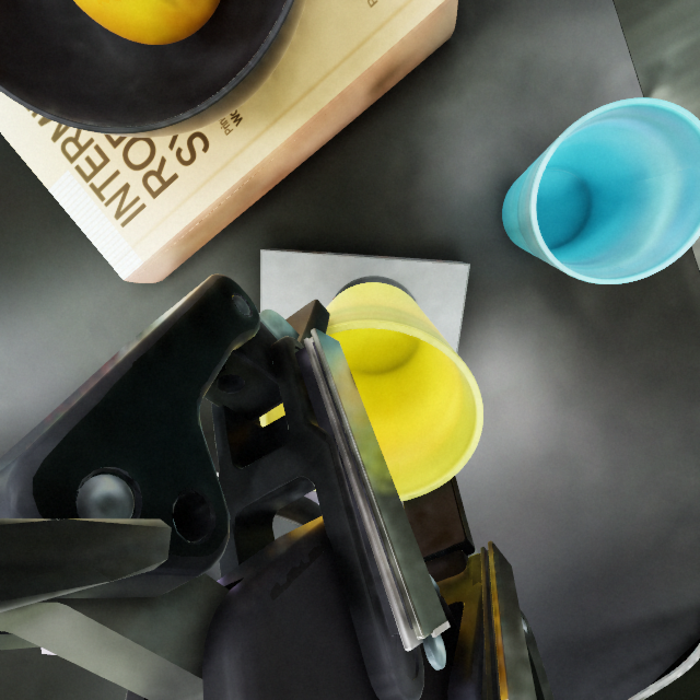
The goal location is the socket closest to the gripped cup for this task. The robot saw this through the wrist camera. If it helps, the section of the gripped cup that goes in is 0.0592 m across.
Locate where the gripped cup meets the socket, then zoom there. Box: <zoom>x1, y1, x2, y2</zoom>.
<zoom>210, 190, 470, 450</zoom>
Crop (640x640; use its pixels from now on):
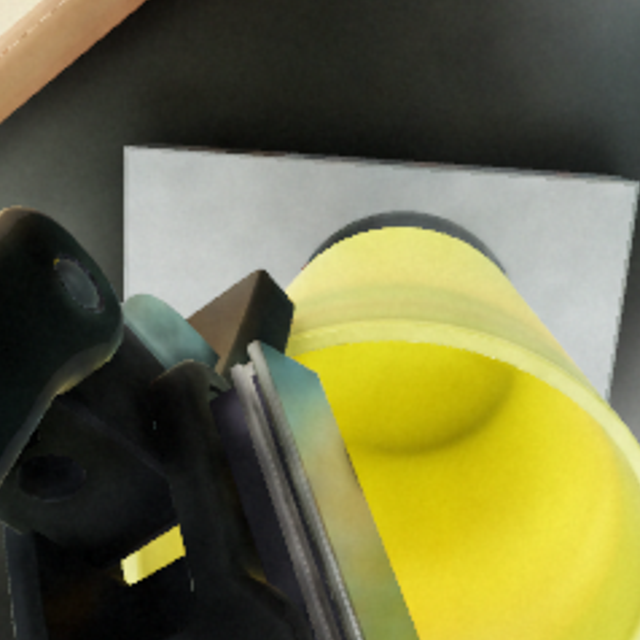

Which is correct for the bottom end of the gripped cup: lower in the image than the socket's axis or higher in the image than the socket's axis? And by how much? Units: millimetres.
3.1 mm higher

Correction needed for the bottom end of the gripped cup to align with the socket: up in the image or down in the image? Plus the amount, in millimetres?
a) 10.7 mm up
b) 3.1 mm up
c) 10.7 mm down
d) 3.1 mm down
d

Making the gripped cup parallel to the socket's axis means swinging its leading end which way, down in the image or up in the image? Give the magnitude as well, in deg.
10 deg down

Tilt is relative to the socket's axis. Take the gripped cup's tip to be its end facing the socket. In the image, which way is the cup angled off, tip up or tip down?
Tip up

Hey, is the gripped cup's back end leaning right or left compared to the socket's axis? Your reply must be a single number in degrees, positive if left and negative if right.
-1
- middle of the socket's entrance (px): [402, 326]
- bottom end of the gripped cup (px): [400, 345]
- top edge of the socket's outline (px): [403, 209]
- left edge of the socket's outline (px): [287, 324]
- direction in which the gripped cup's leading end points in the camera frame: [0.06, -0.43, 0.90]
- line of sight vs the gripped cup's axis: 23 deg
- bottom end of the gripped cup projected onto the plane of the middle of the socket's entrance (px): [403, 314]
